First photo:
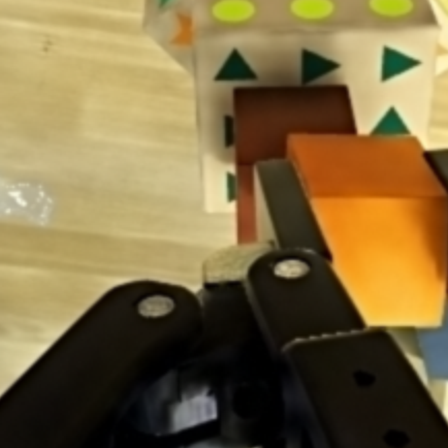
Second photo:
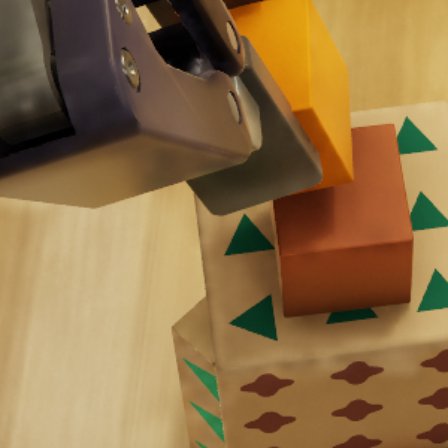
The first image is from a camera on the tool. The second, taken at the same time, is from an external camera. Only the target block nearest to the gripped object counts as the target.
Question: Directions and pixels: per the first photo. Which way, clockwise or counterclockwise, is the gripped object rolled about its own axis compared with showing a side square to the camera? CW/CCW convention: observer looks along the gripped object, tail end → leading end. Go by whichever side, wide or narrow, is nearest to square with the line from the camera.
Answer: clockwise
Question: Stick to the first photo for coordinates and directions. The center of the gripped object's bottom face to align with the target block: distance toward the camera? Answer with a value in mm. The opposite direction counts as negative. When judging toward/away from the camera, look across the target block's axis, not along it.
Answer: -7.2
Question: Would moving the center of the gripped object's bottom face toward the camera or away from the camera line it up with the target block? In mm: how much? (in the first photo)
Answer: away, 7.2 mm
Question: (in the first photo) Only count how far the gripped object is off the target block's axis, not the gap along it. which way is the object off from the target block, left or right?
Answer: right
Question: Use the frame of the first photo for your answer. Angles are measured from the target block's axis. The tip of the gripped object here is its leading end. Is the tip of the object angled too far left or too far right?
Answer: Too far left
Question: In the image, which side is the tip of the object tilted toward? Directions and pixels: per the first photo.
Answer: Left
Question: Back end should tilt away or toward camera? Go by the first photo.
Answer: away
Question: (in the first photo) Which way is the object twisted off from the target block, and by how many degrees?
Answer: Clockwise, 5°
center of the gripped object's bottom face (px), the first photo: (346, 193)
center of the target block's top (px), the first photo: (298, 207)
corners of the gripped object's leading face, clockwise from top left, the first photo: (287, 132), (417, 134), (403, 250), (278, 249)
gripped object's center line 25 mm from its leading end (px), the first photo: (377, 262)
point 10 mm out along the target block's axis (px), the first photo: (302, 244)
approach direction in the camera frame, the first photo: [0.00, -0.54, 0.84]
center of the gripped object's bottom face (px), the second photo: (285, 138)
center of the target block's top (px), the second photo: (338, 187)
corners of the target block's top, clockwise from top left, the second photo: (263, 136), (394, 121), (415, 240), (279, 256)
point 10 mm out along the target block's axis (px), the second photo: (338, 159)
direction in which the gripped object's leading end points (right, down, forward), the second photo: [0.27, 0.54, 0.80]
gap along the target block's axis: 4.9 mm
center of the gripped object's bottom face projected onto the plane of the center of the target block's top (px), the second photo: (286, 152)
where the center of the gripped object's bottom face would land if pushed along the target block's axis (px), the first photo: (343, 175)
